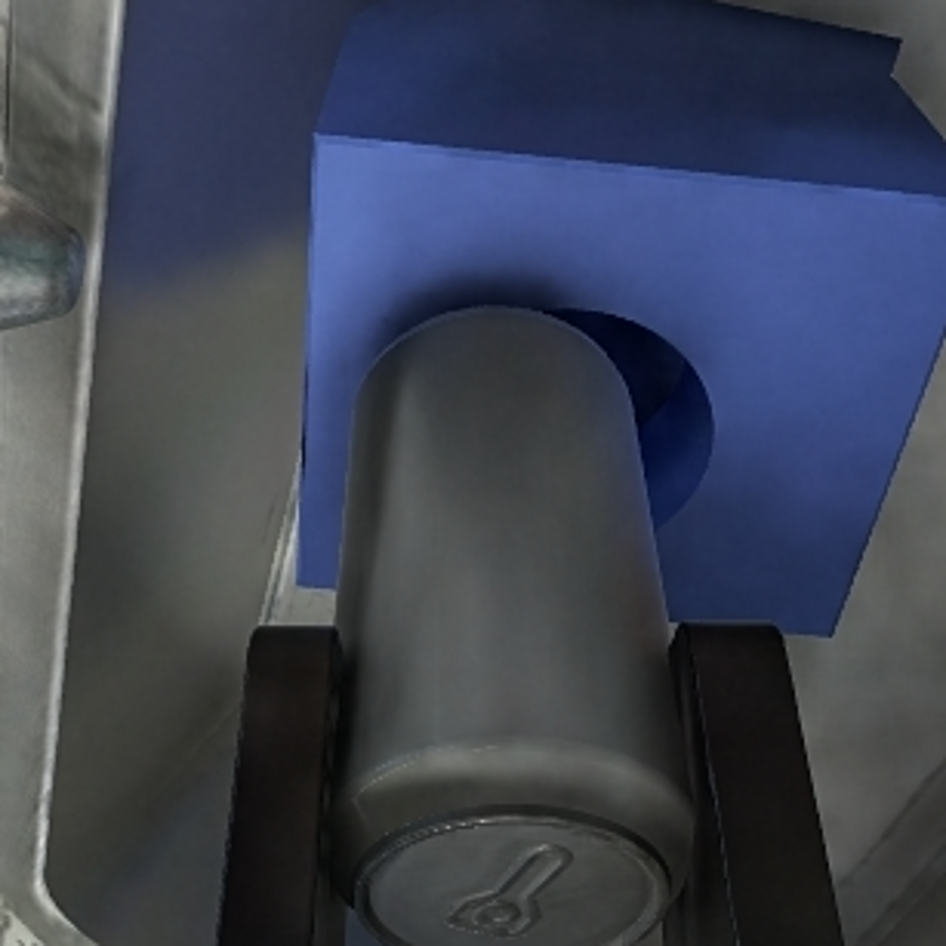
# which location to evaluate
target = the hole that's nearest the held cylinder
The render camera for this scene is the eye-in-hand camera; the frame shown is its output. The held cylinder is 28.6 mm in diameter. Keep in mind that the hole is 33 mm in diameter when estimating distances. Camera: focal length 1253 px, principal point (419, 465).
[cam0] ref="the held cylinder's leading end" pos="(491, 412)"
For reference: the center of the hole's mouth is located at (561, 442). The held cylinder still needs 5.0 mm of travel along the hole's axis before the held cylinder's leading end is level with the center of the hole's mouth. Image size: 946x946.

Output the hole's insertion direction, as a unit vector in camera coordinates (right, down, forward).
[0.05, -0.57, 0.82]

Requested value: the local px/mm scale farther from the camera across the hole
7.6

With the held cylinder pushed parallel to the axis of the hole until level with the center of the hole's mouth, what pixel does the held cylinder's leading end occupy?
(491, 387)

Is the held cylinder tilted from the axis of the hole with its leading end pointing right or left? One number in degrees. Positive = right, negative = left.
-1

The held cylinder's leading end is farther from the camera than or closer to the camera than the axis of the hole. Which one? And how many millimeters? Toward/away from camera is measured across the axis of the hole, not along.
Closer, 7.6 mm

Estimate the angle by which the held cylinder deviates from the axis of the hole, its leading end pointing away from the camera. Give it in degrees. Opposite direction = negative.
-8

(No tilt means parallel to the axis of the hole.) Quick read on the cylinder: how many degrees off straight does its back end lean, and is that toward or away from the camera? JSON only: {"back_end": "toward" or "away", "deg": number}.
{"back_end": "away", "deg": 8}
